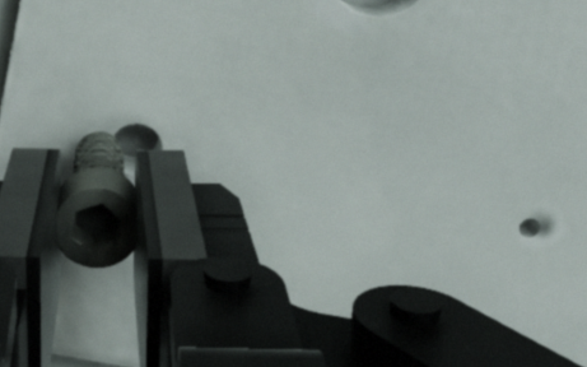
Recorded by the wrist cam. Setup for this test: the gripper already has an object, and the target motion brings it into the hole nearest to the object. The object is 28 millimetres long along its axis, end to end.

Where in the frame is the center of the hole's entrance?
(135, 149)
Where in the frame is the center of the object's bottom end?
(99, 154)
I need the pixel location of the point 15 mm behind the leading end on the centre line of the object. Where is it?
(98, 191)
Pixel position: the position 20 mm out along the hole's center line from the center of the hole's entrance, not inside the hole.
(140, 192)
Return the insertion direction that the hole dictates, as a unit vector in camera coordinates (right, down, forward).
[0.01, -0.23, 0.97]
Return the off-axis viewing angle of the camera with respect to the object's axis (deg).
22
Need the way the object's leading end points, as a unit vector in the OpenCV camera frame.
[0.02, -0.28, 0.96]
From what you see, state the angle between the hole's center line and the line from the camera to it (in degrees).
18
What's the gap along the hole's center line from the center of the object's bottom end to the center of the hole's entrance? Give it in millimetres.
3.2 mm
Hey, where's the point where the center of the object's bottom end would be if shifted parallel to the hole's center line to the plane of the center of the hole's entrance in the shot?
(99, 148)
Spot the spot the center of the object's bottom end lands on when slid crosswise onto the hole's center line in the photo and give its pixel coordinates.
(136, 155)
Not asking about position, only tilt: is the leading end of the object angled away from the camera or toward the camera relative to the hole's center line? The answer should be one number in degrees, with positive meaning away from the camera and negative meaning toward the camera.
-3
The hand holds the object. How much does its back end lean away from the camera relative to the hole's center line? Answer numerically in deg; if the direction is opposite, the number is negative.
3
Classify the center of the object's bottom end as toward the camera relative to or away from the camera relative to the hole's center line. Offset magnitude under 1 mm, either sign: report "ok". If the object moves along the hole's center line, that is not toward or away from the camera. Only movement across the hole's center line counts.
ok
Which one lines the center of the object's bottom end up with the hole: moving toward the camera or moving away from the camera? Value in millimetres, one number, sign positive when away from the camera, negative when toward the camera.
0.6
